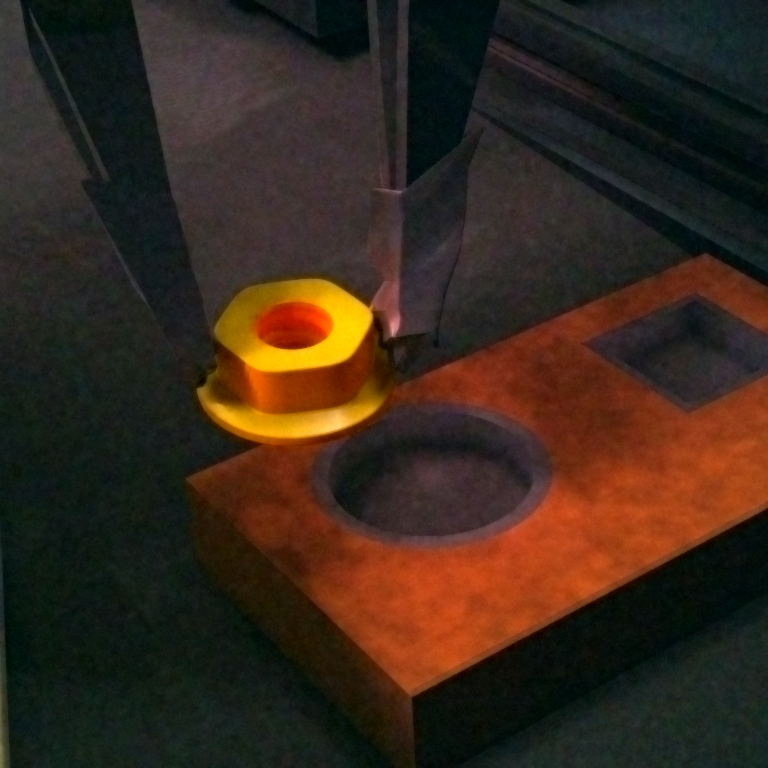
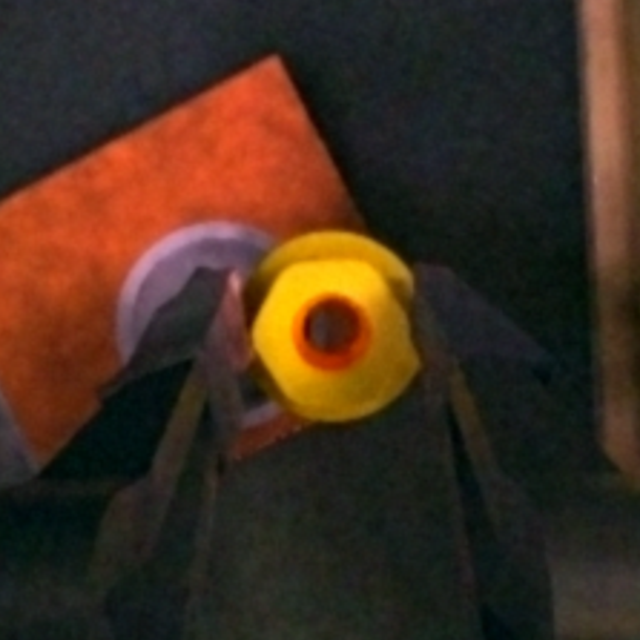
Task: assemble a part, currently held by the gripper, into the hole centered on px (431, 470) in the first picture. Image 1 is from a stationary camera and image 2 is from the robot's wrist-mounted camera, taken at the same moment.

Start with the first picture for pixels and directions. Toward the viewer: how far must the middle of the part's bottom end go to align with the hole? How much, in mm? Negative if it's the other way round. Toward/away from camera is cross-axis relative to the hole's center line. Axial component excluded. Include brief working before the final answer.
The first picture: leading end at (297, 383), hole at (431, 470)
The second picture: leading end at (331, 324), hole at (220, 327)
Let g be the gap along the axis, d the offset away from the first picture's camera, and s the offset to the right in the first picture
s ≈ -22.9 mm
In the first picture it looks 16.0 mm out along the axis: 0.8 g + 0.6 d + 0.03 s = 16.0
In the second picture it looks -10.6 mm out along the axis: 0.21 g + 0.89 d + 0.41 s = -10.6
Solving: g = 26.6 mm, d = -7.6 mm
Answer: -7.6

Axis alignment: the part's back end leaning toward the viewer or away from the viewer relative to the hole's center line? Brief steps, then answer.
If it were straight, the part would be seen about 56° from end-on
It's seen about 51° from end-on
Its back end leans 56 - 51 = 5° toward the viewer, so its leading end points away from the viewer
Answer: Toward

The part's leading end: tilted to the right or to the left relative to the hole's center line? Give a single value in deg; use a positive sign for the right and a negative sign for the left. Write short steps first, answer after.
Leading end at (297, 383)
10 mm back along its center line: (294, 337)
If it were straight, that would be at (293, 334)
The difference has a component of 1.7 px to the right
At about 5.89 px/mm, that's 1.7 / 5.89 = 0.3 mm
Its back end leans asin(0.3 / 10) = 2° that way, so its leading end points to the left
Answer: -2
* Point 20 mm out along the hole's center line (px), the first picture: (427, 381)
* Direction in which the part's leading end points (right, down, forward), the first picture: [0.01, 0.78, 0.63]
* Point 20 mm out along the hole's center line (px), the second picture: (209, 346)
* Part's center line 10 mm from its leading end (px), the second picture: (330, 330)
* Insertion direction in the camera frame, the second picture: [0.07, -0.09, 0.99]
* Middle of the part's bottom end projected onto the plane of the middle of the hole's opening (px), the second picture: (331, 301)
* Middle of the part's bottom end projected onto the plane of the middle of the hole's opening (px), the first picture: (308, 504)

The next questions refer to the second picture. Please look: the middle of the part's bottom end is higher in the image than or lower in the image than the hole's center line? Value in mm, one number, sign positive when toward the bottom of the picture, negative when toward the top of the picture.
-5.8

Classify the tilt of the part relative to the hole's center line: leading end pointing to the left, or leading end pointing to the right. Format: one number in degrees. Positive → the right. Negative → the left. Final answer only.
1

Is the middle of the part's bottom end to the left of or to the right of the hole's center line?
Right
